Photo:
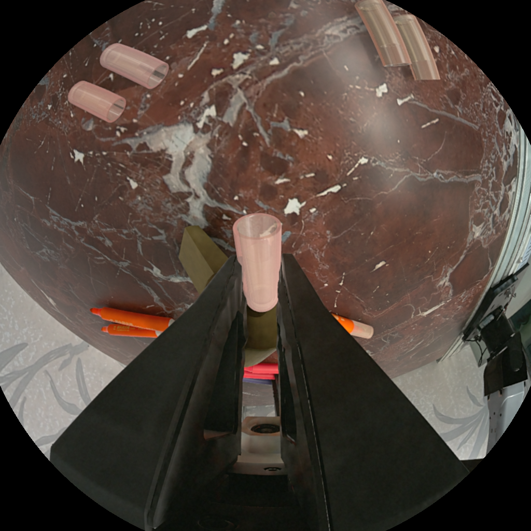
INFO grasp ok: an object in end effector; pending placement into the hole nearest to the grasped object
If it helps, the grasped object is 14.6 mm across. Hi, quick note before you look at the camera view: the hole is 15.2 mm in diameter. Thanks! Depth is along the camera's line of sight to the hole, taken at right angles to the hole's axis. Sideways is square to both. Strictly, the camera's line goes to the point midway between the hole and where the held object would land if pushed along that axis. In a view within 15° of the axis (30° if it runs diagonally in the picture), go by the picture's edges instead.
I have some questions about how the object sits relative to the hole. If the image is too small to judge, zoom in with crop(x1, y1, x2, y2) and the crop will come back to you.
crop(200, 200, 350, 350)
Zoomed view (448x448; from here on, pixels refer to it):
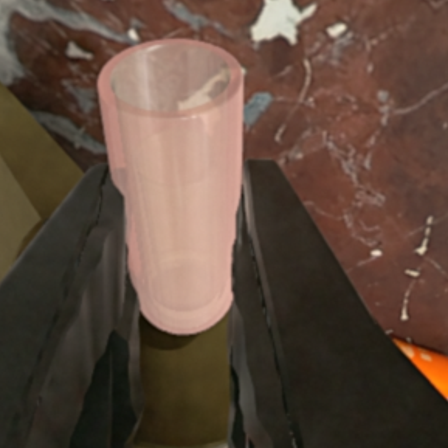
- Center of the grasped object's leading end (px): (184, 291)
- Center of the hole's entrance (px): (158, 307)
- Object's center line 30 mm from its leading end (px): (172, 120)
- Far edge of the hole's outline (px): (179, 278)
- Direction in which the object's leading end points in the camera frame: [0.03, 0.70, 0.71]
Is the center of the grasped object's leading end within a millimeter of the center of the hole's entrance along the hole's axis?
No
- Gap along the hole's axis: 9.5 mm
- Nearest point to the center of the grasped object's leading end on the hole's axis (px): (183, 271)
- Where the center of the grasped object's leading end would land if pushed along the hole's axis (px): (159, 326)
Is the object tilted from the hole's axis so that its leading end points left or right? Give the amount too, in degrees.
Right, 22°
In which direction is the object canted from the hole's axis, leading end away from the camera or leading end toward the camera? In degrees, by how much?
Away, 15°
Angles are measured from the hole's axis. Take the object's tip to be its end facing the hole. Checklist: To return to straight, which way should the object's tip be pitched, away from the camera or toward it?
The tip should be pitched 15° toward the camera.
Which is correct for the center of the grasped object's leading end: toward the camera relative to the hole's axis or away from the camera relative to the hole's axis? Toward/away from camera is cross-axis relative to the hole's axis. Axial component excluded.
Toward
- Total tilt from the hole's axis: 27°
